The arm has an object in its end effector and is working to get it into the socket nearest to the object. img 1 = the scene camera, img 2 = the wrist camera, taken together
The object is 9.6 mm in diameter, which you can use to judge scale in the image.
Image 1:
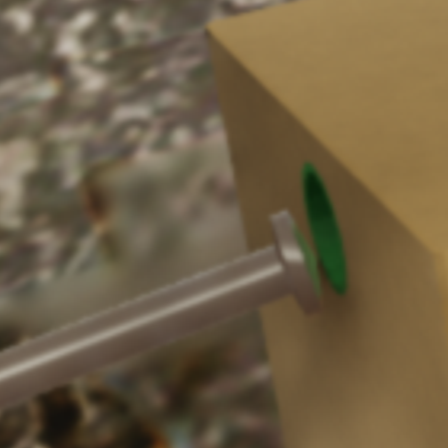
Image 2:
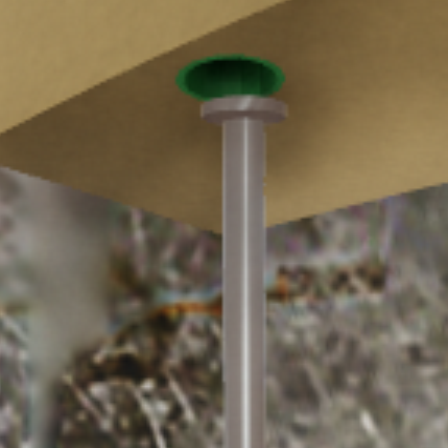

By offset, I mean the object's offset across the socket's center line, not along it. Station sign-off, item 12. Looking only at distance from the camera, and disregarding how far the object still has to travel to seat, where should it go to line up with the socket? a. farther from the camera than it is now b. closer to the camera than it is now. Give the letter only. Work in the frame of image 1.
b
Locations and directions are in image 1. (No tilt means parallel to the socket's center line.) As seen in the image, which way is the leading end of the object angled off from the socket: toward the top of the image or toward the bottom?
top
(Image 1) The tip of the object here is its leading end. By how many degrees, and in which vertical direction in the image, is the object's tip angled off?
5° up
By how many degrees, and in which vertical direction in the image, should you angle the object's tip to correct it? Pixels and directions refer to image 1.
5° down
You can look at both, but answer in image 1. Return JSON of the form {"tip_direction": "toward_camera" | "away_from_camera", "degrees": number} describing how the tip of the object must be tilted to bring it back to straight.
{"tip_direction": "away_from_camera", "degrees": 12}
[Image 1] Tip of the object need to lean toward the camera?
No
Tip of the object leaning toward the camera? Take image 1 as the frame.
Yes
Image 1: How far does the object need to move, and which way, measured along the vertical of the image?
2 mm toward the top
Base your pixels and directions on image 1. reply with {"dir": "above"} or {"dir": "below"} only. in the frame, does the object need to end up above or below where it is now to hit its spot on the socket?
{"dir": "above"}
